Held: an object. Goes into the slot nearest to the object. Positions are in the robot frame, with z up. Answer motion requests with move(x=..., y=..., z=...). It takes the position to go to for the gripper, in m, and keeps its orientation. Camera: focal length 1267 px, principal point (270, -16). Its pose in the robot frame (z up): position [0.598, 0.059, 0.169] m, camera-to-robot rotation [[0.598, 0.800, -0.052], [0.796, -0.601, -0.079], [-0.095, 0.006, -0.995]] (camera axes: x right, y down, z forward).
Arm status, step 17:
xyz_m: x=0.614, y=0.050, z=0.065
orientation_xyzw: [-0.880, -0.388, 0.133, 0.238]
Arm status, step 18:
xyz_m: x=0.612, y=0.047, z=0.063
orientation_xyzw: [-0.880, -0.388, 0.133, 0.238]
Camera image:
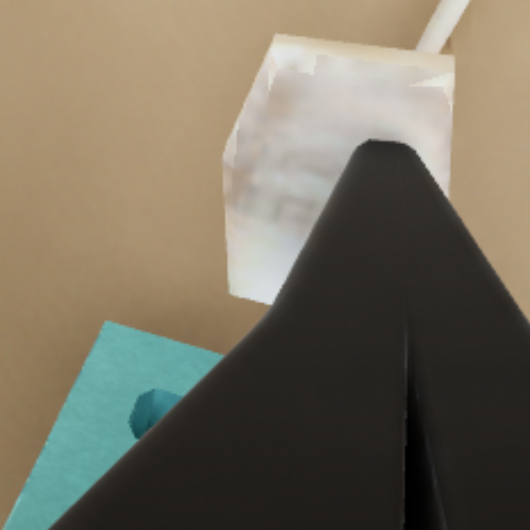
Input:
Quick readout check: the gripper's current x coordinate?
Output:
0.612

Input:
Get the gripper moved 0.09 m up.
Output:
move(x=0.612, y=0.047, z=0.153)

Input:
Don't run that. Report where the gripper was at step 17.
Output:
x=0.614, y=0.050, z=0.065
